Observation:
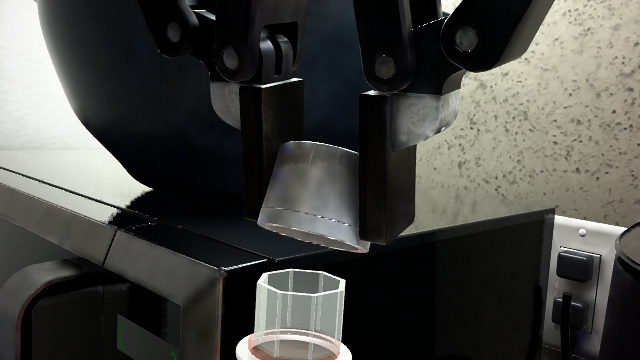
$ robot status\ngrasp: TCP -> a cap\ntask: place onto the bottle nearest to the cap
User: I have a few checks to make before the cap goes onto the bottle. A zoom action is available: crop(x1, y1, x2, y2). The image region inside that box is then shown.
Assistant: crop(190, 140, 400, 350)
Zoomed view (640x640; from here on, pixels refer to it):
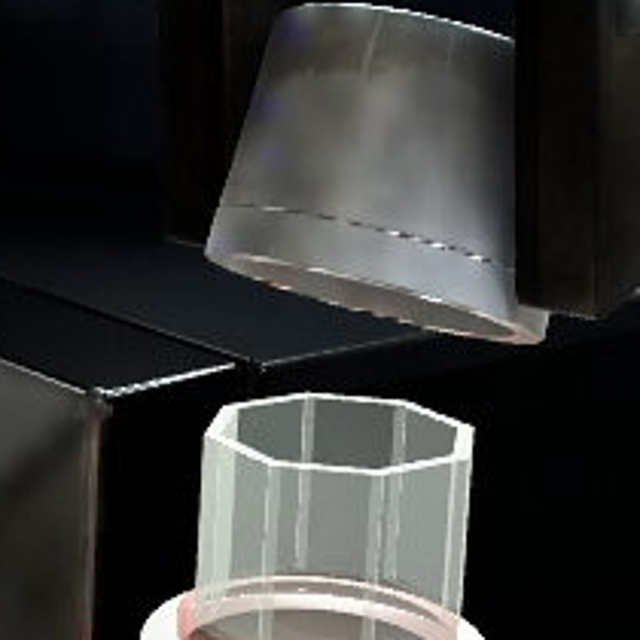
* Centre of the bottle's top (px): [342, 431]
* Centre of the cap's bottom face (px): [372, 300]
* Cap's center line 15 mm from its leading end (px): [413, 138]
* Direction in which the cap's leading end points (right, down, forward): [-0.24, 0.95, -0.19]
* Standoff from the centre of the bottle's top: 0.0127 m
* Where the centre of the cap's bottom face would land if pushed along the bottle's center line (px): [363, 440]
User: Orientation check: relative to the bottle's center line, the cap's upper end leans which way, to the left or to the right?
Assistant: Right
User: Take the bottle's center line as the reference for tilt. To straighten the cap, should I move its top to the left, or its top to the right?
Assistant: Top to the left
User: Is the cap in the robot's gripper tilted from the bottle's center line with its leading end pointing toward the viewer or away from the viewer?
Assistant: Toward
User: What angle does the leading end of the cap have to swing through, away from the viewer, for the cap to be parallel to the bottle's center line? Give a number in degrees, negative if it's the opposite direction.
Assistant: +18
